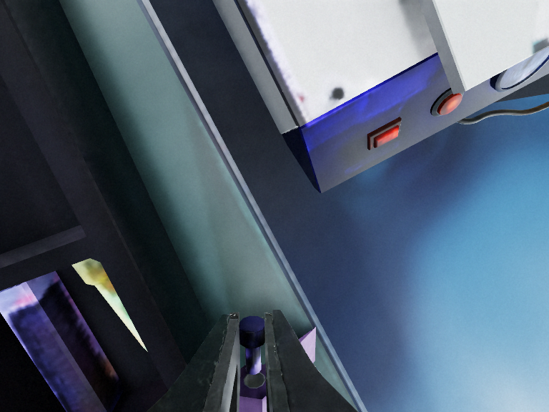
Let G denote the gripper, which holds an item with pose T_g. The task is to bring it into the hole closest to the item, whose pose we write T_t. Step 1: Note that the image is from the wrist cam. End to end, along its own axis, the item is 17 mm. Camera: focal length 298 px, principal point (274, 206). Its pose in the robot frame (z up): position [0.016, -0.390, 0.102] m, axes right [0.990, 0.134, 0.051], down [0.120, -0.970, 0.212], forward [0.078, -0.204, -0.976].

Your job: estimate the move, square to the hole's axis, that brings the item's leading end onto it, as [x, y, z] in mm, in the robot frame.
[0.4, 0.0, 1.9]

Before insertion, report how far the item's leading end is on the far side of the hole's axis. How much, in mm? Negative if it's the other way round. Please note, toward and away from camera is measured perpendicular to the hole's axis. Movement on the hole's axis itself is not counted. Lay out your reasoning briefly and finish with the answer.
Leading end at (253, 370), hole at (254, 379)
Gap along the axis ≈ 1.9 mm
Pushed straight in, it lands at (253, 375)
Its miss has a component of 4.6 px farther from the camera
Scale that way ≈ 2.41 px/mm
Offset = 4.6 / 2.41 = 1.9 mm
Answer: 1.9

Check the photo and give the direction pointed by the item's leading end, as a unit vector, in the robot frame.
[0.14, -0.99, -0.01]

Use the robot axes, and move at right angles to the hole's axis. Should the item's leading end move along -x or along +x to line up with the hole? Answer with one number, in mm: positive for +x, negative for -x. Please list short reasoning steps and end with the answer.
Move right ≈ 0.3 mm, along [0.99, 0.14, -0.03]
Move farther from the camera ≈ -1.9 mm, along [-0.03, 0.00, -1.00]
x: 0.3 × 0.99 + -1.9 × -0.03 = 0.4 mm
Answer: 0.4
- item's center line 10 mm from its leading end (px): (252, 342)
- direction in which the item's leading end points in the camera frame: [0.01, 0.98, 0.22]
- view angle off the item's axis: 49°
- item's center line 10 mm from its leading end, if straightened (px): (252, 342)
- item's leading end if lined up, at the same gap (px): (254, 374)
